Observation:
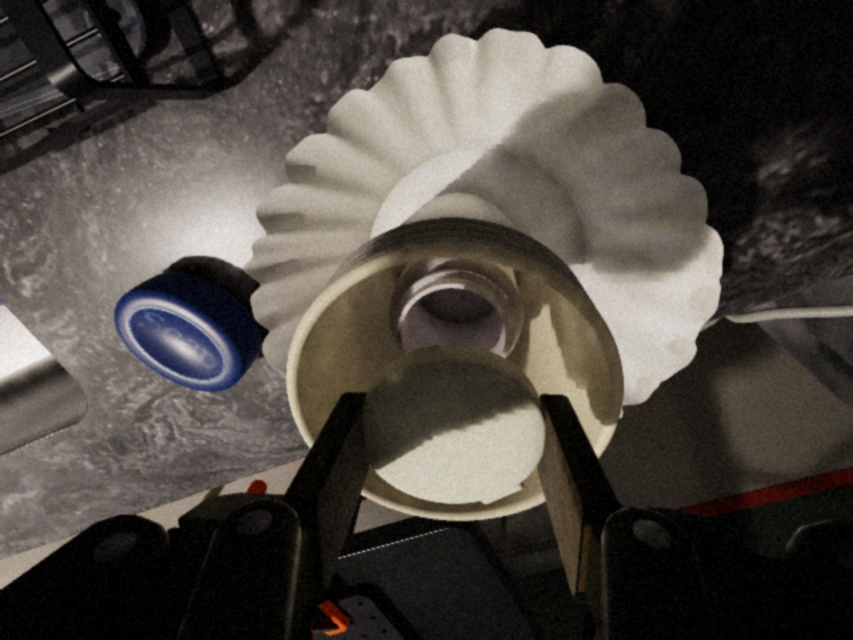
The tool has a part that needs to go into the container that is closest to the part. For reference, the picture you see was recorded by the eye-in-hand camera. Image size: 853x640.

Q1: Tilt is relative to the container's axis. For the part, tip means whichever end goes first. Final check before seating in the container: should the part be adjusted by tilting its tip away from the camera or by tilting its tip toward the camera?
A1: It should be adjusted by tilting its tip 2° away from the camera.
